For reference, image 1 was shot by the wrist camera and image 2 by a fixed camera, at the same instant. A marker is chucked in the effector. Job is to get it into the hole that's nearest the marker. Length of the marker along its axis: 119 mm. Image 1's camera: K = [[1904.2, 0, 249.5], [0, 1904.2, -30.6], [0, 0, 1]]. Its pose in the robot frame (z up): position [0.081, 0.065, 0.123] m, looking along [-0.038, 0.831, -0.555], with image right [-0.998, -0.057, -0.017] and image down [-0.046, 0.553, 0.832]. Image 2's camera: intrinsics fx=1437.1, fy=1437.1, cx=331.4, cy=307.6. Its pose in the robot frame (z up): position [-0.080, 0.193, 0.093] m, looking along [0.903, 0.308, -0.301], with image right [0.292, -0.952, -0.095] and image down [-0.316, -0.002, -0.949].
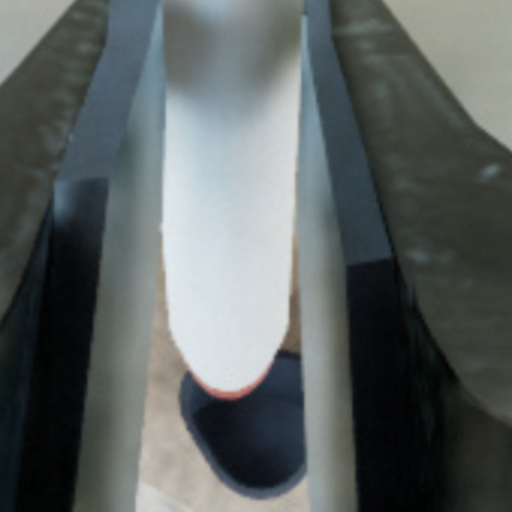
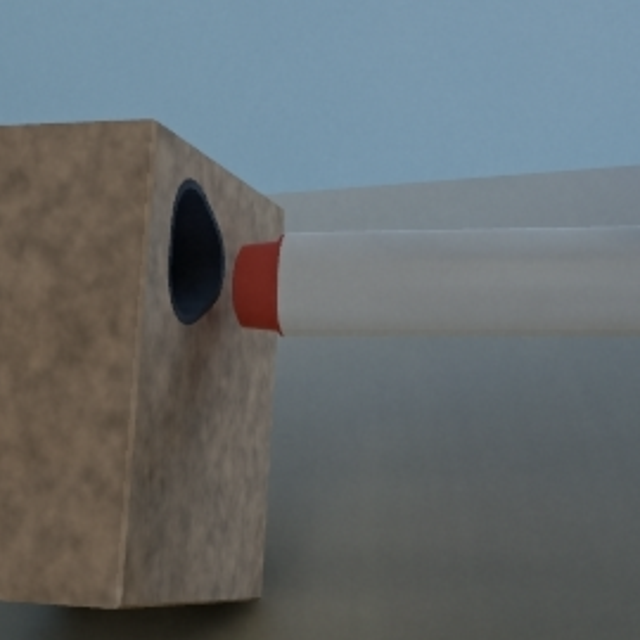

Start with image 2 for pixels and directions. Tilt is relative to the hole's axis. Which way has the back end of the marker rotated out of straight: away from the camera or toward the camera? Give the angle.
Away from the camera, 3.1°

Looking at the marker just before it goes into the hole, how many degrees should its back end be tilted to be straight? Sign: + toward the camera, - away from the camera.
+3.1°

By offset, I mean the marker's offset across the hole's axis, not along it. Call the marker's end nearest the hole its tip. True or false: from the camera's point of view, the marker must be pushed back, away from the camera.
False

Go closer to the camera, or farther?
Closer.

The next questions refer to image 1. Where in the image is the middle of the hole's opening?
[259, 415]

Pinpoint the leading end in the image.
[229, 354]

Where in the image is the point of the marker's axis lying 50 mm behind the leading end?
[226, 119]

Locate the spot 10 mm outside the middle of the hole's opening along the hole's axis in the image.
[265, 380]

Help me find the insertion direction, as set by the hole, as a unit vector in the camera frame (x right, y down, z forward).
[-0.06, 0.55, 0.83]

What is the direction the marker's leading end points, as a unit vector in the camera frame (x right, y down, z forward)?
[0.00, 0.56, 0.83]

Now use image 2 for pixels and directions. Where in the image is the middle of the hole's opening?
[195, 255]

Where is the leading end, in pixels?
[242, 287]

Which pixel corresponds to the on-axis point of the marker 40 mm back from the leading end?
[578, 284]

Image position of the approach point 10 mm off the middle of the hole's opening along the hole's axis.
[275, 254]

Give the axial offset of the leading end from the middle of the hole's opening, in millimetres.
4 mm

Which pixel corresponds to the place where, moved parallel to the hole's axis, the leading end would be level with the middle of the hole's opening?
[212, 287]

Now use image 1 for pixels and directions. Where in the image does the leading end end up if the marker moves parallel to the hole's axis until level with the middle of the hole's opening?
[227, 368]

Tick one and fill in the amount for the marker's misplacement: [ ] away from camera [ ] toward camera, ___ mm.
Away from camera, 5 mm

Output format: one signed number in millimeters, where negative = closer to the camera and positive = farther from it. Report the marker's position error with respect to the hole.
5
